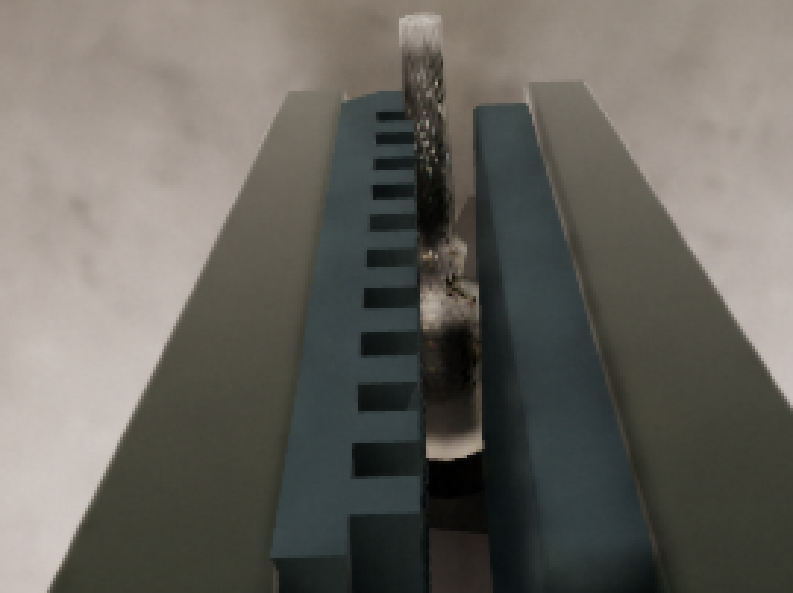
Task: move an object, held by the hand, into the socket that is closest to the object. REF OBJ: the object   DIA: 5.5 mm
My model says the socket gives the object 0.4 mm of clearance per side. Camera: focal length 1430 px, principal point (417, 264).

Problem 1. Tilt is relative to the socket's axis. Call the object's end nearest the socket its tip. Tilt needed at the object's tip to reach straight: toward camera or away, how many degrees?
Toward, 5°
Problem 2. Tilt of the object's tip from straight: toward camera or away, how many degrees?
Away, 5°
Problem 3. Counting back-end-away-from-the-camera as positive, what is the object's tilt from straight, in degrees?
-5 degrees
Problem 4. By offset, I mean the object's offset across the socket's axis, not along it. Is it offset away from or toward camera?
Toward
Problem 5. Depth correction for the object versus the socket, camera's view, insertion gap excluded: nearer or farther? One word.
farther
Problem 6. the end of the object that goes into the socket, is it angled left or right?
right
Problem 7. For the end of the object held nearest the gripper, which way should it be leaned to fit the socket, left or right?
right
